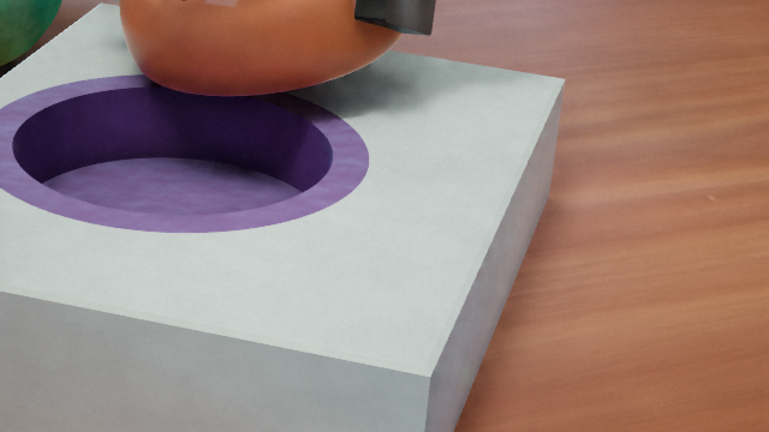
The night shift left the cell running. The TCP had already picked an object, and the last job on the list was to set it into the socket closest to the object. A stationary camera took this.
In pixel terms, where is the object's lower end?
[271, 44]
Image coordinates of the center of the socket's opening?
[174, 145]
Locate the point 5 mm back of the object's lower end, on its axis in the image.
[268, 22]
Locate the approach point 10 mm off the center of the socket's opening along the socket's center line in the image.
[176, 98]
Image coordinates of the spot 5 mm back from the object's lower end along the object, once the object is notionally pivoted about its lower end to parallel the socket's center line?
[272, 22]
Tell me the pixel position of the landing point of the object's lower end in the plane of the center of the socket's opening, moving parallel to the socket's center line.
[269, 77]
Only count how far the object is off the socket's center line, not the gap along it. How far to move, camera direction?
39 mm toward the camera.
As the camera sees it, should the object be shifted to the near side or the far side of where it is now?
the near side
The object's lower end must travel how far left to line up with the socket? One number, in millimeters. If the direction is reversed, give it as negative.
+19
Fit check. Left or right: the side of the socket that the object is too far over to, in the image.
Right
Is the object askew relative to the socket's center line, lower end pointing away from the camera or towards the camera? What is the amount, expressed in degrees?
away, 1.0°
